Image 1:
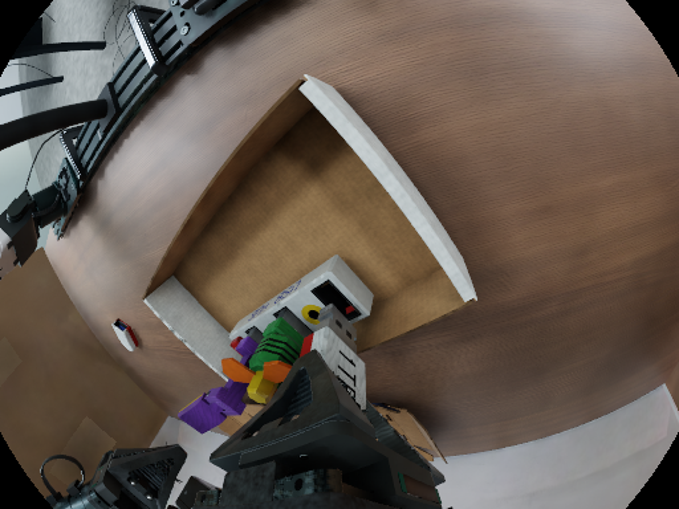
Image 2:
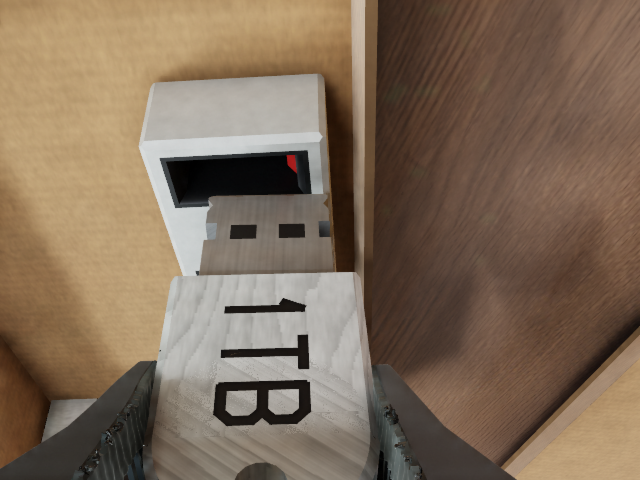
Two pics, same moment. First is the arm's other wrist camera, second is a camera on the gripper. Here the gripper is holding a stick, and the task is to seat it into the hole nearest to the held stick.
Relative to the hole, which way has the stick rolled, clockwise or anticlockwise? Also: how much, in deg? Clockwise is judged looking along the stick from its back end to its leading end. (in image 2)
clockwise, 4°
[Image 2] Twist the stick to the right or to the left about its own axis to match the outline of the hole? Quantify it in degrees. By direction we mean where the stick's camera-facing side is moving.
left, 4°
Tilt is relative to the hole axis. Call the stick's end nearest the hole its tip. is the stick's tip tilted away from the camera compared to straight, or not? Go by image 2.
yes
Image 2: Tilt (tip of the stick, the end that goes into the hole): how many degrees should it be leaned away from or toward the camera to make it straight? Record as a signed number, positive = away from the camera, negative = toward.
-11°
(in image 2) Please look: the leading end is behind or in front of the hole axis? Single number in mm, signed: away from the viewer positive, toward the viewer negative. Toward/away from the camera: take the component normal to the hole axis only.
1.3
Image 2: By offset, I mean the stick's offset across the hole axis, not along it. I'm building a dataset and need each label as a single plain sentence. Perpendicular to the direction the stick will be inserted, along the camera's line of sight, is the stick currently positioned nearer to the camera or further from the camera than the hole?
It is positioned further from the camera.
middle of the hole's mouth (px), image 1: (336, 302)
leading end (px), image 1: (338, 319)
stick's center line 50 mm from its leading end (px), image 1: (334, 363)
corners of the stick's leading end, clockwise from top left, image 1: (319, 308), (332, 301), (356, 328), (344, 334)
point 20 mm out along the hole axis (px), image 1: (330, 318)
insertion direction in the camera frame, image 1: [0.22, -0.48, 0.85]
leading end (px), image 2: (269, 209)
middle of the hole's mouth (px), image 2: (238, 180)
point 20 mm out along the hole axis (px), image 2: (234, 231)
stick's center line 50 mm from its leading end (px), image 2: (266, 335)
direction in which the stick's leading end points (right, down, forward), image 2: [-0.04, -0.64, 0.77]
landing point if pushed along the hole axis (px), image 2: (270, 185)
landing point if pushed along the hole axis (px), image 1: (341, 311)
